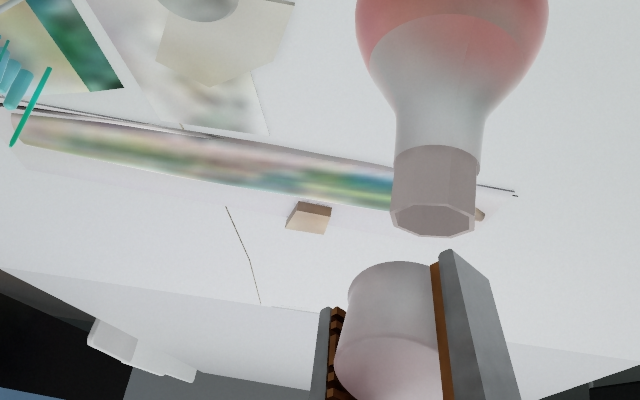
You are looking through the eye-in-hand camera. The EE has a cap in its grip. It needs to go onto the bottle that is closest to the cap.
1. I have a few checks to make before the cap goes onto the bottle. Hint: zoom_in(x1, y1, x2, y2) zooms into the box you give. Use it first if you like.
zoom_in(270, 110, 550, 390)
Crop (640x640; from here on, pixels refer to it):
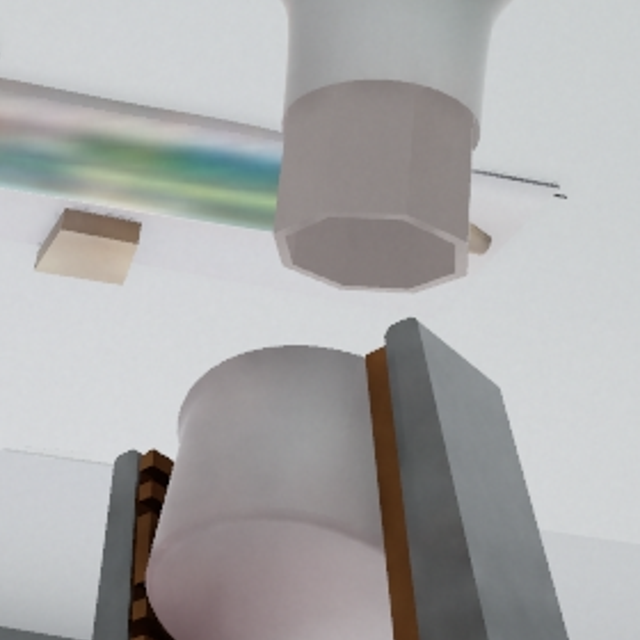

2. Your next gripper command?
Tilt the cap's rear end 28° to the far side, pivoting on its leading end. Shift the cap 5 mm right. Then guide it straight on.

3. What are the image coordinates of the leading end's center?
(313, 449)

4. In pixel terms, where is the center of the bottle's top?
(369, 254)

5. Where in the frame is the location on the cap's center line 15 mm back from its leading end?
(297, 555)

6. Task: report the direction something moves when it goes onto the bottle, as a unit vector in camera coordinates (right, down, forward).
[0.17, -0.89, 0.43]

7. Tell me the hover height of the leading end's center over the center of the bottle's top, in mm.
25

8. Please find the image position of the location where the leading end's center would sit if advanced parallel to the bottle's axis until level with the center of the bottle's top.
(332, 251)

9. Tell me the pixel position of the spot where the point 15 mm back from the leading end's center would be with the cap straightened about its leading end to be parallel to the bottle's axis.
(299, 584)

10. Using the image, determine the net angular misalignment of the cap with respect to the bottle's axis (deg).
28
